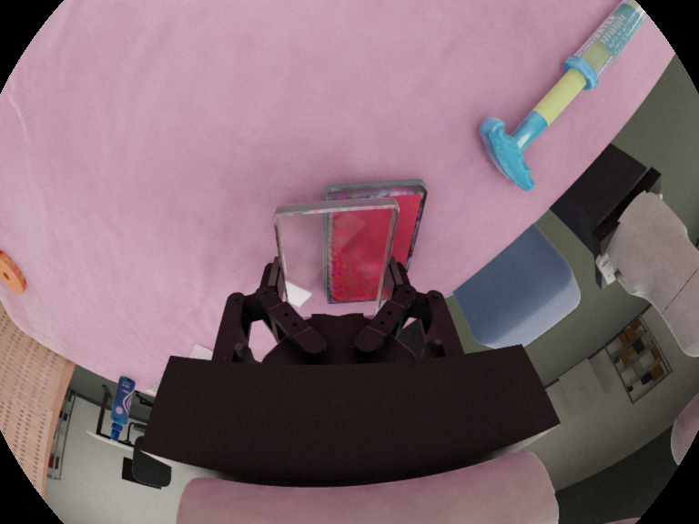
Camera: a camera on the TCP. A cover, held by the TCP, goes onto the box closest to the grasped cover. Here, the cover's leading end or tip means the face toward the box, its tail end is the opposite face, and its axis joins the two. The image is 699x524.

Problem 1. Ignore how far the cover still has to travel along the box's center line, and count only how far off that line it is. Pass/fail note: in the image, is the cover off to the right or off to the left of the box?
Off to the left
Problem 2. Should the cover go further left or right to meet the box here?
right
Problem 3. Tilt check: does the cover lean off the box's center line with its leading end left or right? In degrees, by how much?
right, 3 degrees
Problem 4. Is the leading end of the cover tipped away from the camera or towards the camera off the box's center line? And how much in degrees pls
away, 1 degree
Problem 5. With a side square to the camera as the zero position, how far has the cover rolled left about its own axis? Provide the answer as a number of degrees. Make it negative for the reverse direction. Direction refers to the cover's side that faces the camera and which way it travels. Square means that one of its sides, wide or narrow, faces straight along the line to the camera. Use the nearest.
-2
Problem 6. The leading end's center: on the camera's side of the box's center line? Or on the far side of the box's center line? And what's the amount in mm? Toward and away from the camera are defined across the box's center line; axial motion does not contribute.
camera's side, 8.7 mm
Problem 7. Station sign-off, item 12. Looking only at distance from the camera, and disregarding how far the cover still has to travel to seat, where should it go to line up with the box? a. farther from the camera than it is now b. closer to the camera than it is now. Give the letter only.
a
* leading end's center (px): (333, 269)
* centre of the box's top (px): (370, 256)
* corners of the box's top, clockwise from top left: (324, 192), (428, 192), (400, 299), (327, 304)
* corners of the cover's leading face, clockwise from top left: (271, 198), (397, 198), (375, 316), (291, 317)
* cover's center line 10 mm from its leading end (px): (334, 278)
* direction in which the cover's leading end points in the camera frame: [-0.07, -0.68, 0.73]
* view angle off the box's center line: 44 degrees
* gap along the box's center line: 15.6 mm
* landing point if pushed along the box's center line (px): (332, 256)
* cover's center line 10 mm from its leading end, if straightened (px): (335, 278)
